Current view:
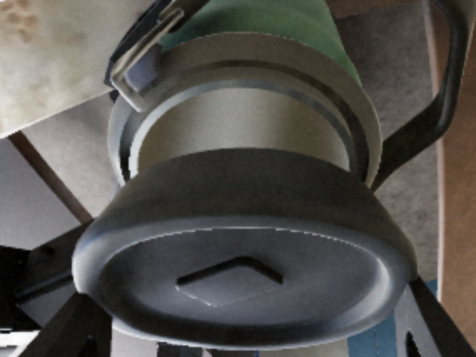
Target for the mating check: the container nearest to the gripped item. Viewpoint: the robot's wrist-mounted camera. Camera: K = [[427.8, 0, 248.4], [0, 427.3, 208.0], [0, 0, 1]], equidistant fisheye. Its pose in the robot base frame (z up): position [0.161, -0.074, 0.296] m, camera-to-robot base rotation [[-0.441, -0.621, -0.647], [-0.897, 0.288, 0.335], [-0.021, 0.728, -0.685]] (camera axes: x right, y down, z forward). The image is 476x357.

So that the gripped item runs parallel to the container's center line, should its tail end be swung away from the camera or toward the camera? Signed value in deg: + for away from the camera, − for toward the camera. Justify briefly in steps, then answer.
Leading end at (240, 240)
10 mm back along its center line: (239, 272)
If it were straight, that would be at (238, 269)
The difference has a component of 3.3 px away from the camera
At about 2.17 px/mm, that's 3.3 / 2.17 = 1.5 mm
Its tail end leans asin(1.5 / 10) = 9° that way, so its leading end points toward the camera
=> -9
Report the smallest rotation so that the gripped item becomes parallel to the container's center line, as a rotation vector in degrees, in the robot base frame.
[3, 8, 0]
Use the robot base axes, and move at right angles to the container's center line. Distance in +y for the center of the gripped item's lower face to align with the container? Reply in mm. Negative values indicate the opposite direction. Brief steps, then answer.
Move right ≈ 0.0 mm, along [-0.48, -0.88, 0.00]
Move away from the camera ≈ -3.8 mm, along [-0.88, 0.48, 0.00]
y: 0.0 × -0.88 + -3.8 × 0.48 = -1.8 mm
=> -1.8
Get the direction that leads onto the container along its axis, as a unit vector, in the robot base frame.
[0.00, 0.00, -1.00]
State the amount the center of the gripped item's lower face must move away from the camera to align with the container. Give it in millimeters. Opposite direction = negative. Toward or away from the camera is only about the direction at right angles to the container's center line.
-3.8
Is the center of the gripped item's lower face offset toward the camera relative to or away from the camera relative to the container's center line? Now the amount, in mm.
away, 3.8 mm
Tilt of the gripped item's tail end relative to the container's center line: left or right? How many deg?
right, 1°
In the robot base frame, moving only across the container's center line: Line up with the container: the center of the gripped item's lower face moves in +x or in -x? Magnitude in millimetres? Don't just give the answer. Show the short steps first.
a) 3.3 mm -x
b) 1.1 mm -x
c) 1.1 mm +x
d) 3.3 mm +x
Move right ≈ 0.0 mm, along [-0.48, -0.88, 0.00]
Move away from the camera ≈ -3.8 mm, along [-0.88, 0.48, 0.00]
x: 0.0 × -0.48 + -3.8 × -0.88 = 3.3 mm
=> d
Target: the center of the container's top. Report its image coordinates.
(242, 181)
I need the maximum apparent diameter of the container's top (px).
227 px
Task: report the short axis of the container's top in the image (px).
170 px
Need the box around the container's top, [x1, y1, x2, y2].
[128, 81, 355, 251]
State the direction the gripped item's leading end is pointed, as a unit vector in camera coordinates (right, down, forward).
[0.01, -0.82, 0.57]
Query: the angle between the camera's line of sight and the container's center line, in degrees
43°
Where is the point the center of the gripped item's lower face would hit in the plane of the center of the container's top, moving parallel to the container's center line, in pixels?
(242, 190)
